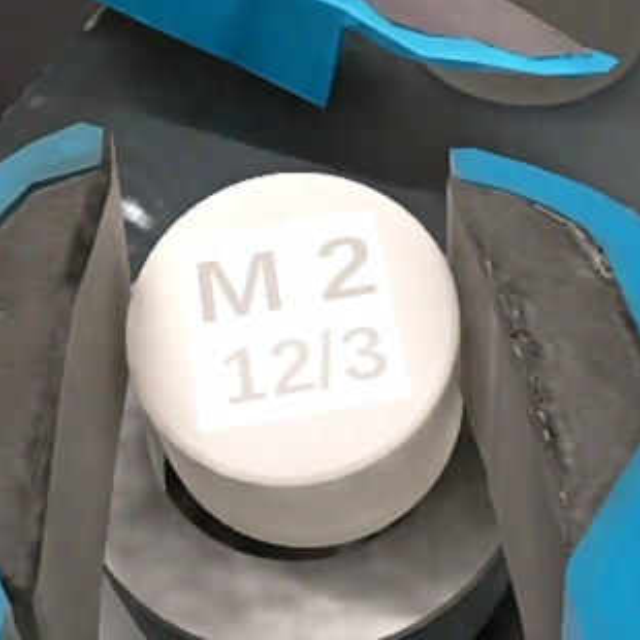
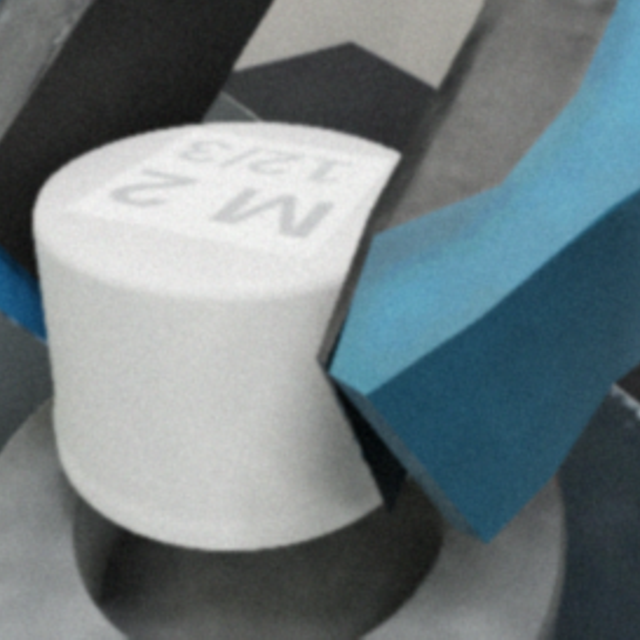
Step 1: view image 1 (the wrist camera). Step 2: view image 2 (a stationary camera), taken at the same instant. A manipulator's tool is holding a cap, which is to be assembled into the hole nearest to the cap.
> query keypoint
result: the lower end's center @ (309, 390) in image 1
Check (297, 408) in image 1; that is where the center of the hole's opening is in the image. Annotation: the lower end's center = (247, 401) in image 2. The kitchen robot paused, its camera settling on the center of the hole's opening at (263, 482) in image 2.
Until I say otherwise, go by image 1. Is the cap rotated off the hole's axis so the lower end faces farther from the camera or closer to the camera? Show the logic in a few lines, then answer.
If it were straight, the cap would be seen about 26° from end-on
It's seen about 19° from end-on
Its top leans 26 - 19 = 7° closer to the camera, so its lower end points farther from the camera
Answer: Farther

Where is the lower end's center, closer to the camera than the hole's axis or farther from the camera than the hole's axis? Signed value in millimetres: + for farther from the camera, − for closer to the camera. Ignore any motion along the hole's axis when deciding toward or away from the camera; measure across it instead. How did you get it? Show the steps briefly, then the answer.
Image 1: lower end at (309, 390), hole at (297, 408)
Image 2: lower end at (247, 401), hole at (263, 482)
Let g be the gap along the axis, d the offset away from image 1's camera, and s the offset to the right in image 1
s ≈ 2.1 mm
In image 1 it looks 2.1 mm out along the axis: 0.42 g + 0.91 d - 0.01 s = 2.1
In image 2 it looks 8.9 mm out along the axis: 0.65 g - 0.65 d + 0.38 s = 8.9
Solving: g = 10.1 mm, d = -2.3 mm
Answer: -2.3

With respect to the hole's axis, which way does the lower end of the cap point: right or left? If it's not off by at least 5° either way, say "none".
none

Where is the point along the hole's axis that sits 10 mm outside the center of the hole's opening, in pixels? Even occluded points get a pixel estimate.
(292, 377)

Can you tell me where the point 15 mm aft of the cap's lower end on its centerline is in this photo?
(299, 352)

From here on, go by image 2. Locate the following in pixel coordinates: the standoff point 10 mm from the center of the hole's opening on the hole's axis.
(255, 421)

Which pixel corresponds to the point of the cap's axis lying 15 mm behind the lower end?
(245, 288)

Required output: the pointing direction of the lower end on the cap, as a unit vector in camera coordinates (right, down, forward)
[-0.03, 0.90, 0.43]

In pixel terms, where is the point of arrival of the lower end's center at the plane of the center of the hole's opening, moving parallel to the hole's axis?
(256, 462)

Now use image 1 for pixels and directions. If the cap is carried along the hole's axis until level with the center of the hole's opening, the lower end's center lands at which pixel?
(314, 421)

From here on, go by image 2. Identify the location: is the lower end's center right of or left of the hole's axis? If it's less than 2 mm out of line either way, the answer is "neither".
neither

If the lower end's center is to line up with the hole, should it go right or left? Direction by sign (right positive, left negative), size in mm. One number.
0.6

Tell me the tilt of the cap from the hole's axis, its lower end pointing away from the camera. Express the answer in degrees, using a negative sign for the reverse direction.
-5
